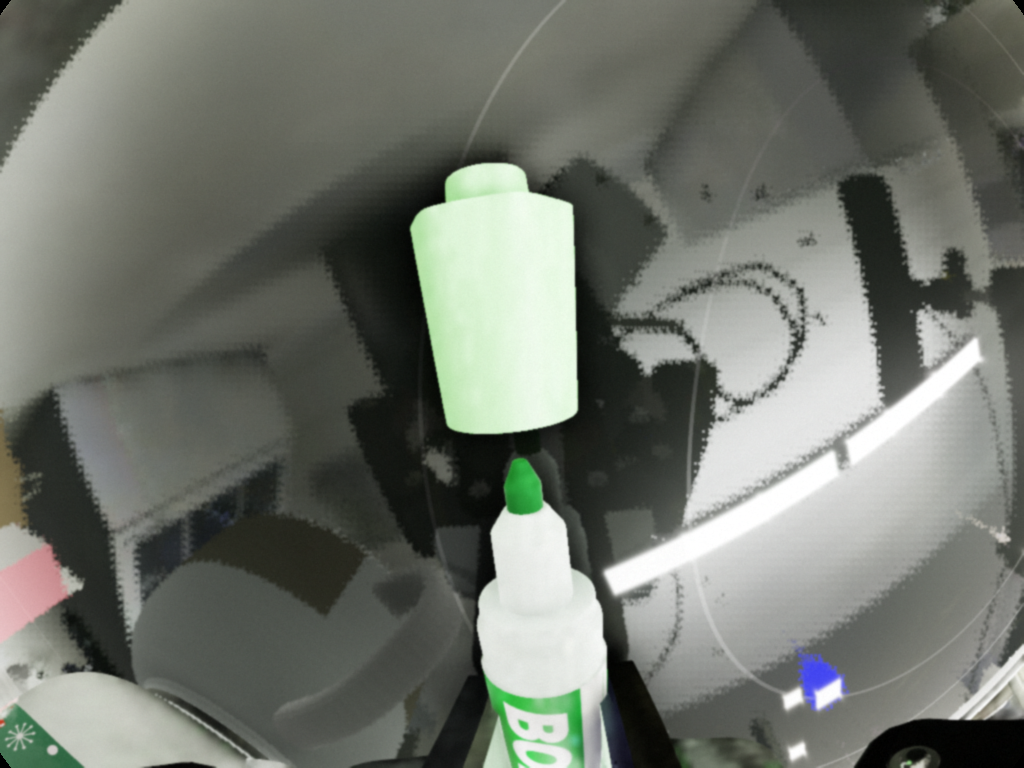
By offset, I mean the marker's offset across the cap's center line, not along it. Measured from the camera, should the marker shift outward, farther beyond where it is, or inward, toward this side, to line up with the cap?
Outward
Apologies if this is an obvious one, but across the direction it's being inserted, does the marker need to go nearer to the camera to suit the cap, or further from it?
further
